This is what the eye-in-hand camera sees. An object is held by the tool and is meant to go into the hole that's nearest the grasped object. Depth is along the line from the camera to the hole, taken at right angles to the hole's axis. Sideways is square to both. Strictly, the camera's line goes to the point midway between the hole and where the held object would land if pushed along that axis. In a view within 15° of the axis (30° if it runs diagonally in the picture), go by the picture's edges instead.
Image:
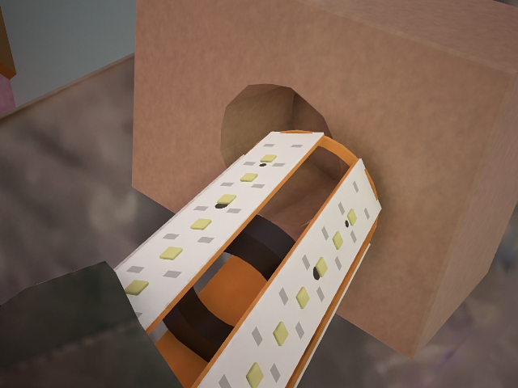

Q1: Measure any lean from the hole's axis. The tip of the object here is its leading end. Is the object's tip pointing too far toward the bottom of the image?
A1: No
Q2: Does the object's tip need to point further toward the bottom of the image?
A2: Yes
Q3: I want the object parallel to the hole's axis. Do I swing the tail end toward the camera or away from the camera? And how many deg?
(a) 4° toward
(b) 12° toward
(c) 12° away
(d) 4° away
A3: c
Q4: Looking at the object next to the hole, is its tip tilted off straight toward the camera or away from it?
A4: Its tip is tilted off away from the camera.
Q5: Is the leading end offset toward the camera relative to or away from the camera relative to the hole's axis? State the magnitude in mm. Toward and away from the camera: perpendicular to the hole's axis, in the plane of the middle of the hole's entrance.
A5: Toward, 9 mm
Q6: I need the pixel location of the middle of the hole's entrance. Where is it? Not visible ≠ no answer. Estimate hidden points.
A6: (276, 157)
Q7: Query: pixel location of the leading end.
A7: (304, 200)
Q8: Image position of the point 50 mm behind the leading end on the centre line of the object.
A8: (218, 311)
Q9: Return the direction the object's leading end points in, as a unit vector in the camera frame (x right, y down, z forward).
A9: [0.40, -0.42, 0.81]
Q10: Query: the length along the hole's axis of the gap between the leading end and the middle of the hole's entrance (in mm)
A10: 8 mm
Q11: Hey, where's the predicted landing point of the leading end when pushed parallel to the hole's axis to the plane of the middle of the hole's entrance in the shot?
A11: (321, 190)
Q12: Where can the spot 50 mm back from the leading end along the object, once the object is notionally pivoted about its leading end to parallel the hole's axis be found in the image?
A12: (163, 286)
